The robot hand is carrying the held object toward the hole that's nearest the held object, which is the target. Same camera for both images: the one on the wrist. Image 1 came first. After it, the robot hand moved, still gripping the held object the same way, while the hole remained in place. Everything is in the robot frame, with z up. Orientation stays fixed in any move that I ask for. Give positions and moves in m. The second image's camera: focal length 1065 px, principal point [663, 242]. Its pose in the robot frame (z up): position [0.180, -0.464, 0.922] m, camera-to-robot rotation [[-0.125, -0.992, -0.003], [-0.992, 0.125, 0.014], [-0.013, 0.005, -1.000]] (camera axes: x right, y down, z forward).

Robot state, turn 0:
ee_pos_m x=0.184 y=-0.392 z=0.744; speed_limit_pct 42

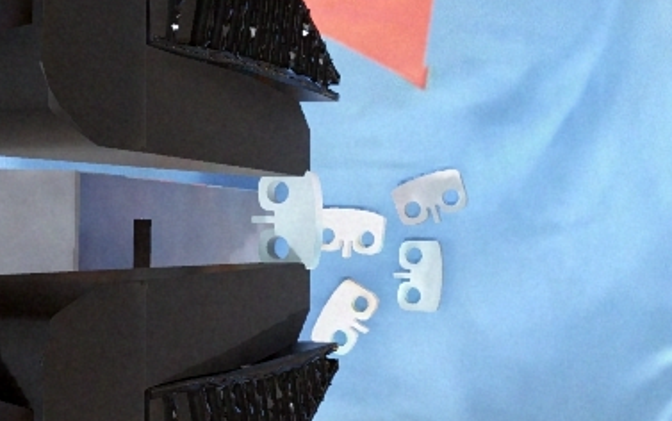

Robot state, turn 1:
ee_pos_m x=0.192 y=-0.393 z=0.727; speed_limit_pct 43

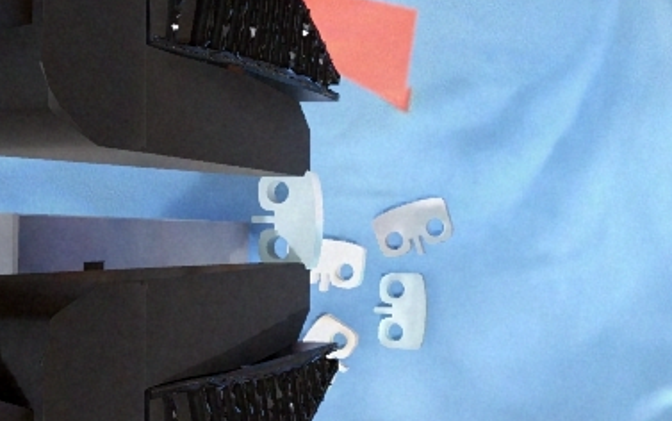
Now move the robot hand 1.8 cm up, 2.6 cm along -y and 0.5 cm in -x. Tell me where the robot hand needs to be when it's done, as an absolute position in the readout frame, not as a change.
x=0.187 y=-0.419 z=0.745
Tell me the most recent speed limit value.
43%
